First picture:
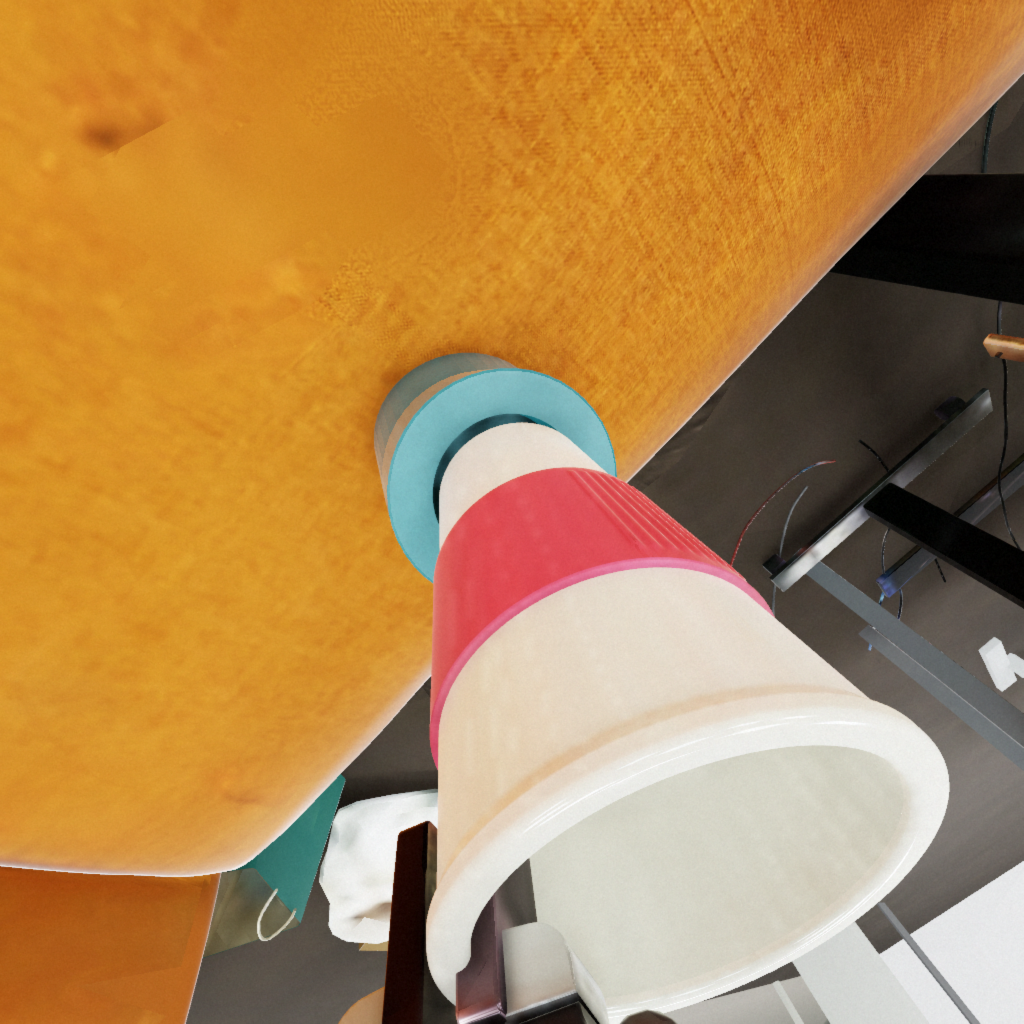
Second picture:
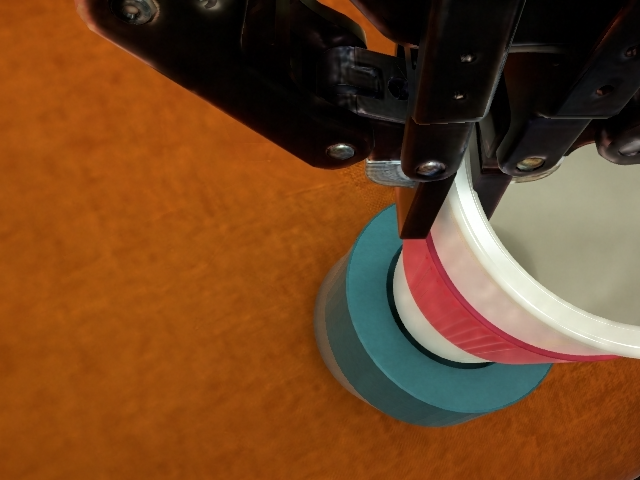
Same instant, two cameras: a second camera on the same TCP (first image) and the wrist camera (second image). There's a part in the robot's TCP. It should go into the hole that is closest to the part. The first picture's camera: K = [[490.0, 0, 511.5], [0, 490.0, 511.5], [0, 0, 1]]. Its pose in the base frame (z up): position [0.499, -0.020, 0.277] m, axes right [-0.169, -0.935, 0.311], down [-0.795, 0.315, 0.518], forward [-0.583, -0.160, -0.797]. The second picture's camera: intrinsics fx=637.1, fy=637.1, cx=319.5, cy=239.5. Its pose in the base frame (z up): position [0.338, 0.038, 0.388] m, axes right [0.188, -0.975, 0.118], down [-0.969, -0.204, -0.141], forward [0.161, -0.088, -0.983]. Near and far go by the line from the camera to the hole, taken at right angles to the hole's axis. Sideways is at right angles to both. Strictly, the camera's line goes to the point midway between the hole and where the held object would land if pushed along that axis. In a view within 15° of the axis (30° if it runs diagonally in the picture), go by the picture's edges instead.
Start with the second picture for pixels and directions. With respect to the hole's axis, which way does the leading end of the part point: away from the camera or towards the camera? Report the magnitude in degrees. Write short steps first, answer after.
Leading end at (465, 289)
50 mm back along its center line: (497, 264)
If it were straight, that would be at (518, 246)
The difference has a component of 25.8 px towards the camera
At about 2.06 px/mm, that's 25.8 / 2.06 = 12.5 mm
Its back end leans asin(12.5 / 50) = 14° that way, so its leading end points away from the camera
=> 14° away
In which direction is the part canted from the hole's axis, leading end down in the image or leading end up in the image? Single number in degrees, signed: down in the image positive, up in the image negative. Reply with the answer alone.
0
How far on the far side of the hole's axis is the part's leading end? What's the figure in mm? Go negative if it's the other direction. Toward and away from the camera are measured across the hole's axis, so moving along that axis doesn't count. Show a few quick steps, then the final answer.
The second picture: leading end at (465, 289), hole at (457, 294)
The first picture: leading end at (516, 496), hole at (510, 492)
Let g be the gap along the axis, d the offset away from the second picture's camera, and s the offset downward in the second picture
s ≈ 0.2 mm
In the second picture it looks 4.5 mm out along the axis: 0.53 g + 0.85 d = 4.5
In the first picture it looks -0.2 mm across the axis (down is positive): -0.98 d - 0.18 s = -0.2
Solving: g = 8.2 mm, d = 0.2 mm
=> +0.2
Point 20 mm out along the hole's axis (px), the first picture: (524, 502)
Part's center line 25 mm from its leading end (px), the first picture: (528, 523)
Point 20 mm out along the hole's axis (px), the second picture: (475, 280)
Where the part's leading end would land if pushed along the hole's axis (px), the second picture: (458, 295)
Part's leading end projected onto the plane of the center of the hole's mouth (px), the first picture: (510, 492)
